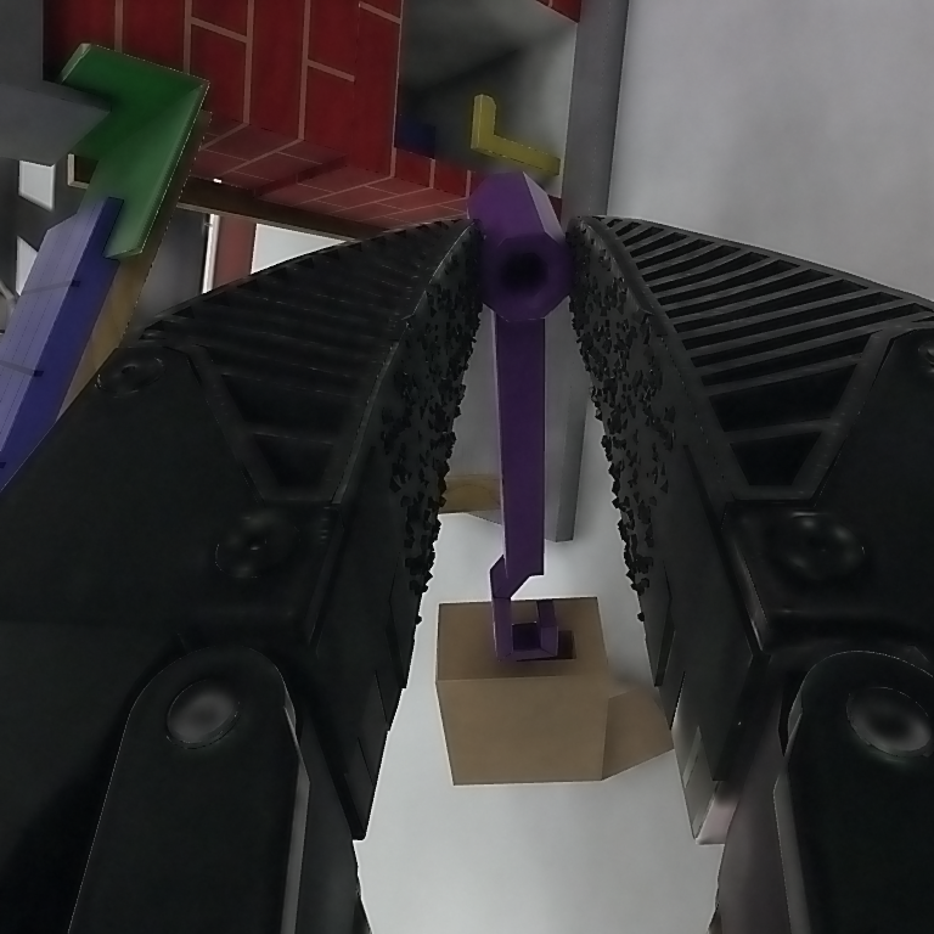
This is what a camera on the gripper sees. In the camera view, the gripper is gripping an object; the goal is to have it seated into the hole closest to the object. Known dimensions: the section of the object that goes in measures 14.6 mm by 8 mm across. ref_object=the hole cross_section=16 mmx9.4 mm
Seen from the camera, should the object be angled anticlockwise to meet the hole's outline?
No

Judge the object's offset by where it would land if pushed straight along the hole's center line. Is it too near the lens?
Yes

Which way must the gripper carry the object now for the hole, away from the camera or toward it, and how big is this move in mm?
Away from the camera, 10 mm.

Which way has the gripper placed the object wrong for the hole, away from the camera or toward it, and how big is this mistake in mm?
Toward the camera, 10 mm.

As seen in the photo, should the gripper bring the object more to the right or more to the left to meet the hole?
It should bring it more to the right.

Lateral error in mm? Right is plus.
-5 mm

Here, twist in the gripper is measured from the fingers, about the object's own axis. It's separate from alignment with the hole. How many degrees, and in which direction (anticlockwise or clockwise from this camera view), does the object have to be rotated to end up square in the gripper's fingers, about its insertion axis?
7°, clockwise

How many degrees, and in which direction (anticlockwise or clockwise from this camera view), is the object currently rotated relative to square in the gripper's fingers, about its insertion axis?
7°, anticlockwise

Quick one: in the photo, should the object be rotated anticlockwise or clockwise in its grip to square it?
It should be rotated clockwise in its grip.
